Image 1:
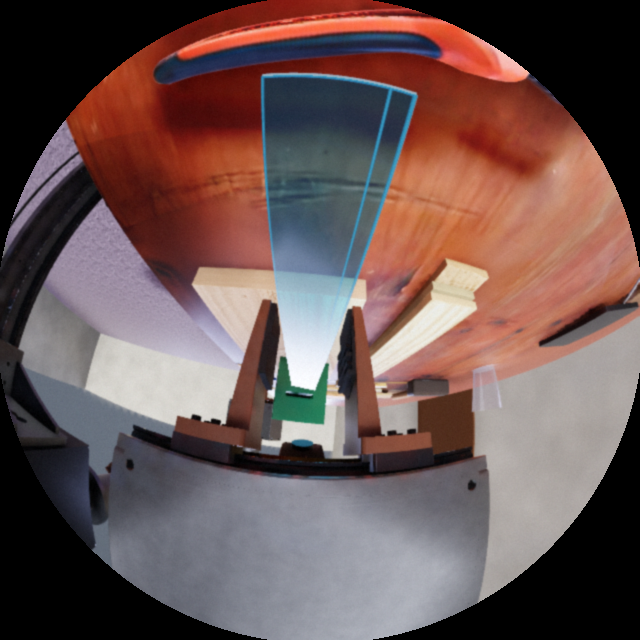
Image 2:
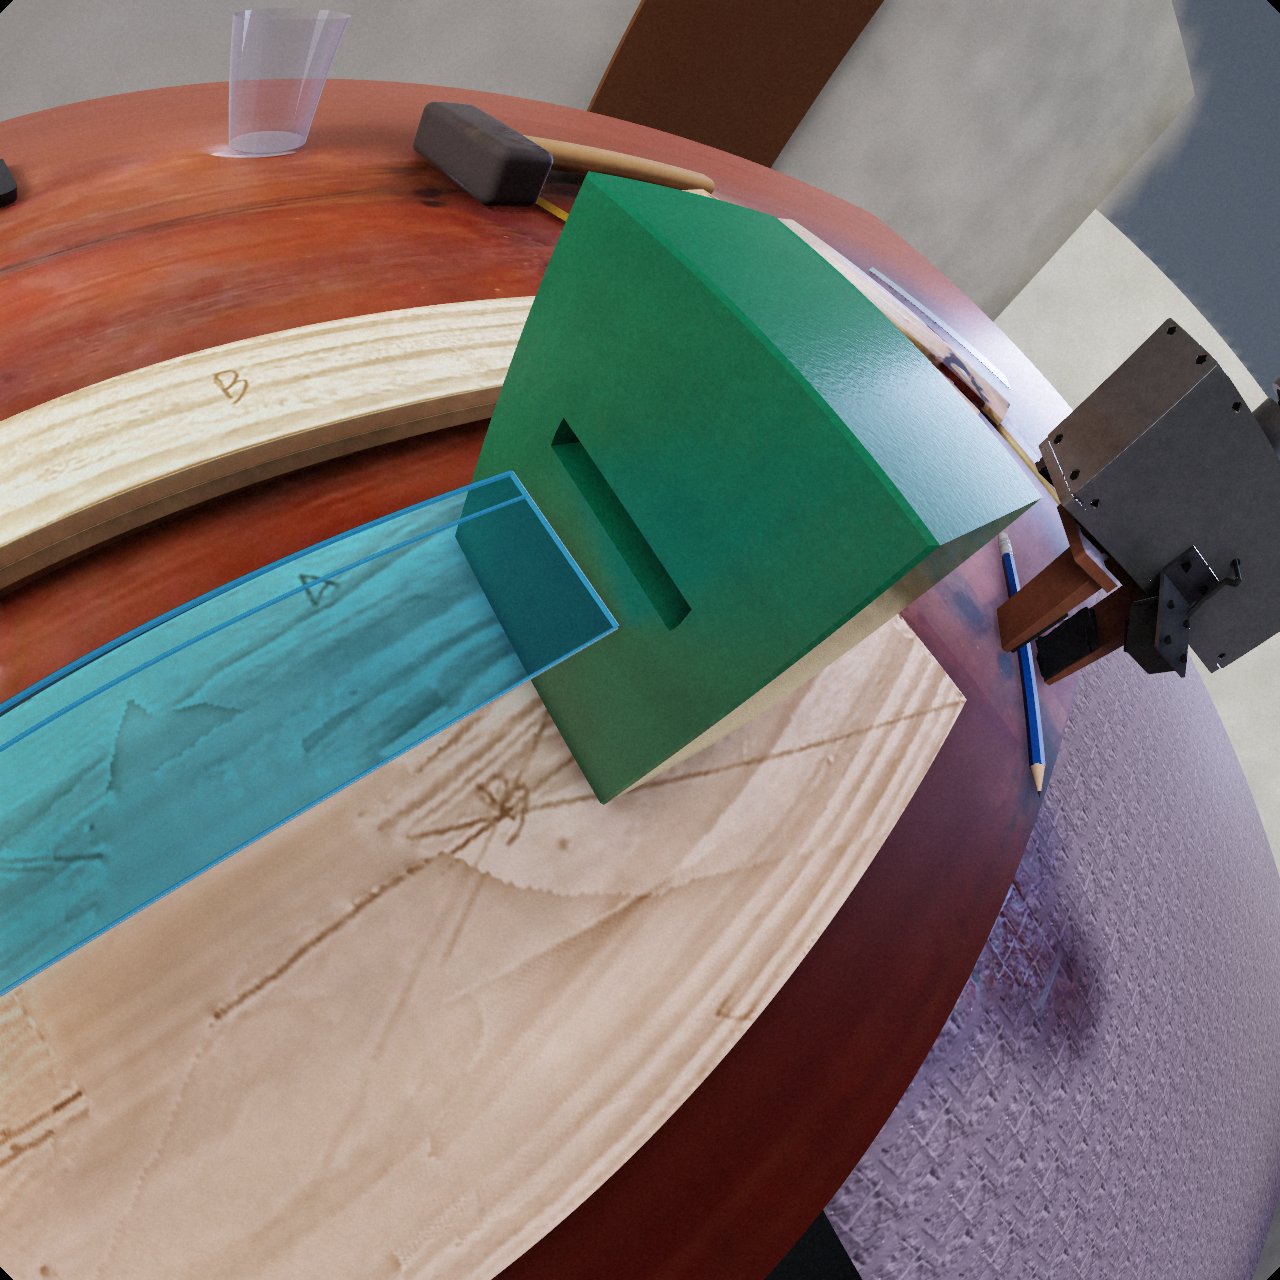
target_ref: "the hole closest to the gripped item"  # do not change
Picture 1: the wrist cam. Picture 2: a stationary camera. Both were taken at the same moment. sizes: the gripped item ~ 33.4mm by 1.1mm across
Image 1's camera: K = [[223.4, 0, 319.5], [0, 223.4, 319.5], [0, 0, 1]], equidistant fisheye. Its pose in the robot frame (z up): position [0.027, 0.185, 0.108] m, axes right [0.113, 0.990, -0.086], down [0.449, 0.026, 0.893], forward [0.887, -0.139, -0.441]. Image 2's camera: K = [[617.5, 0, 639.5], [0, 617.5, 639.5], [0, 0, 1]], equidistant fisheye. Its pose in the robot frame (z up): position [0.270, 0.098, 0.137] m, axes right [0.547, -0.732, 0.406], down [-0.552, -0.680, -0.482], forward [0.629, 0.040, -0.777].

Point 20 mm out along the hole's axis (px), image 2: [498, 546]
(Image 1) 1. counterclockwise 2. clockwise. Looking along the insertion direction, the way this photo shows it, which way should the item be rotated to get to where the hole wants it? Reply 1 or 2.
1
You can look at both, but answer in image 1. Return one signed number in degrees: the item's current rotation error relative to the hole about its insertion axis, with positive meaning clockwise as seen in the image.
6
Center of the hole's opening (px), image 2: [613, 518]
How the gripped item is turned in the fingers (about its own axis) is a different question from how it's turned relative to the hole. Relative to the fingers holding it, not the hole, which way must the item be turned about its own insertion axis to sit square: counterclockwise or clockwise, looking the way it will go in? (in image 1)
Counterclockwise
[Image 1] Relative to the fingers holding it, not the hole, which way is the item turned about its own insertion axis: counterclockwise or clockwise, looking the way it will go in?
Clockwise
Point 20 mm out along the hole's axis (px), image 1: [301, 393]
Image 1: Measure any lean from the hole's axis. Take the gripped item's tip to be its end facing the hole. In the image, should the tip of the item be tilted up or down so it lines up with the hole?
up
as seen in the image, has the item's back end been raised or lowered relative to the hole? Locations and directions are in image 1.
it's been raised.
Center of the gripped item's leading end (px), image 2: [564, 545]
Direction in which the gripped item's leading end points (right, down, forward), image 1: [-0.09, 0.46, 0.88]
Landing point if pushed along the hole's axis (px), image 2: [577, 541]
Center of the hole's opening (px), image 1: [299, 395]
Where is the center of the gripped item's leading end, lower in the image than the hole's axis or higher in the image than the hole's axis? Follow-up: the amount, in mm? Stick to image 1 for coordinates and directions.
Higher, 10.6 mm
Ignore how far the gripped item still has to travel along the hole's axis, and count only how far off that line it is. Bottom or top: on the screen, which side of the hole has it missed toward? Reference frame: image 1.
top
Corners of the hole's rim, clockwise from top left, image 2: [562, 416], [692, 610], [670, 633], [550, 444]
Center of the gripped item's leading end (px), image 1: [303, 387]
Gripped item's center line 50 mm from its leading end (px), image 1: [303, 380]
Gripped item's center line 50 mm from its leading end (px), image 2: [280, 680]
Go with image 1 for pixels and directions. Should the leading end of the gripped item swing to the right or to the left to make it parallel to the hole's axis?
Left
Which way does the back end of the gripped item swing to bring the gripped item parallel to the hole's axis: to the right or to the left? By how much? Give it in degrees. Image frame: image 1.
Right, 8°
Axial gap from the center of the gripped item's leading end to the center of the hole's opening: 2.8 mm
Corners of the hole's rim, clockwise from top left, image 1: [285, 390], [313, 394], [312, 399], [285, 395]
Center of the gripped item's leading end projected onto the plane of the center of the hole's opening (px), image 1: [302, 387]
